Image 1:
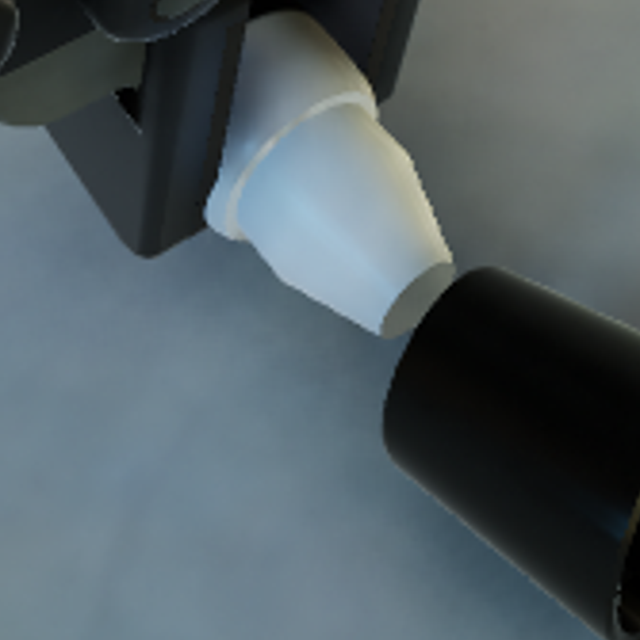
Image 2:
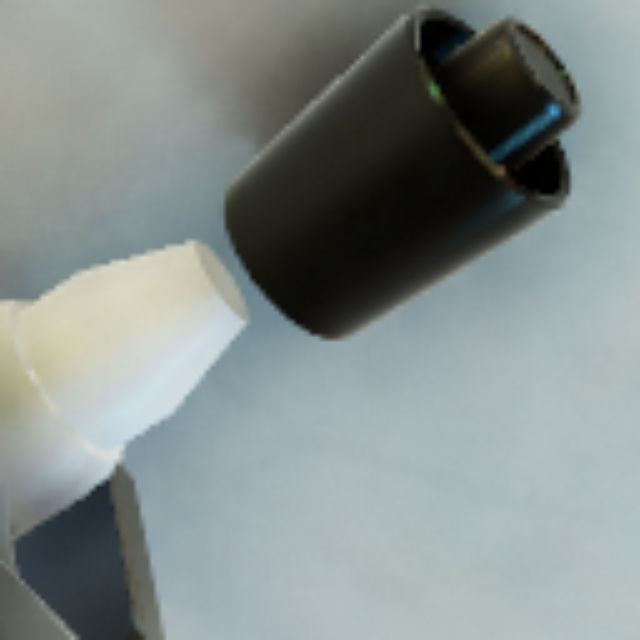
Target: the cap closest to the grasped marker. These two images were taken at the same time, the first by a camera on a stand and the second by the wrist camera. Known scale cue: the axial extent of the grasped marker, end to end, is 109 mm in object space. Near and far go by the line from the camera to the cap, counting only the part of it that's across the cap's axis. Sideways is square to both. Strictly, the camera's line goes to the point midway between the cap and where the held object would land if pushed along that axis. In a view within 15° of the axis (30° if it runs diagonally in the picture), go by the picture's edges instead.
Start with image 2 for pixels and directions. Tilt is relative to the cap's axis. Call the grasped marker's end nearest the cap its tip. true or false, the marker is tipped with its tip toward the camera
false

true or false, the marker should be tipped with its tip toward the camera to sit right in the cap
true

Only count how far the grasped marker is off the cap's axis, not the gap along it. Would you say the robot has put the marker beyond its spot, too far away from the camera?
No

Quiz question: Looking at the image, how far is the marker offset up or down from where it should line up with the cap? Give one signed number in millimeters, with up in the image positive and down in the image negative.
+2 mm
